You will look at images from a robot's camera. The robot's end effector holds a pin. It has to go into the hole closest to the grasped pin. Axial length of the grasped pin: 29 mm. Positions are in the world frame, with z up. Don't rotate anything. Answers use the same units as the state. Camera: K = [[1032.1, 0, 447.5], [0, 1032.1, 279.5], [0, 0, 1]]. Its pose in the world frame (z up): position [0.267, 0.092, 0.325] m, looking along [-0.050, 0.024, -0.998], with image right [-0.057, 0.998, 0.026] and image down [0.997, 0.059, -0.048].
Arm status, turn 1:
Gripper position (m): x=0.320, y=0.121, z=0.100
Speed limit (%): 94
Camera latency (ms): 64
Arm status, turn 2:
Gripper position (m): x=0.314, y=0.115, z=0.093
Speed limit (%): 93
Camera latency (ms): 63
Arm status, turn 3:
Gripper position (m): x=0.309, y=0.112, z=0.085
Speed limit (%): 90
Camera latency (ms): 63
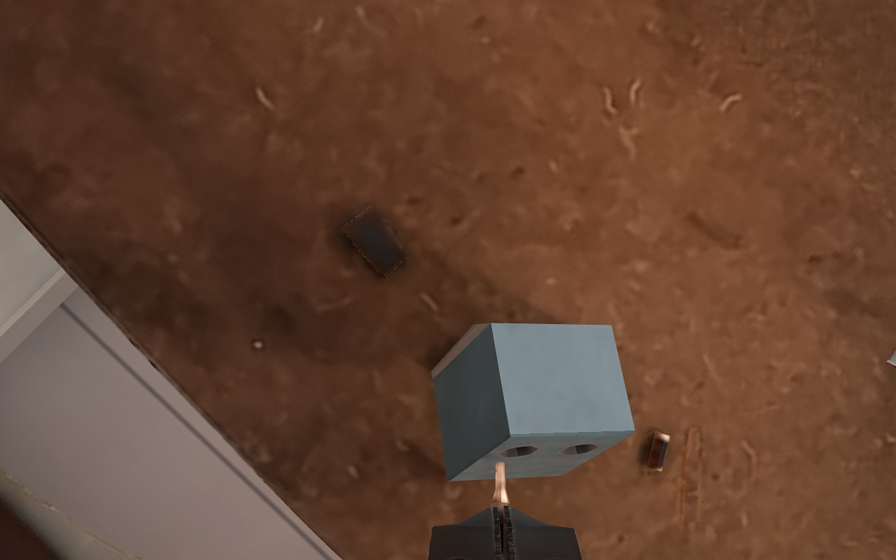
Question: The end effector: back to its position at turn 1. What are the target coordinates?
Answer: x=0.320, y=0.121, z=0.100
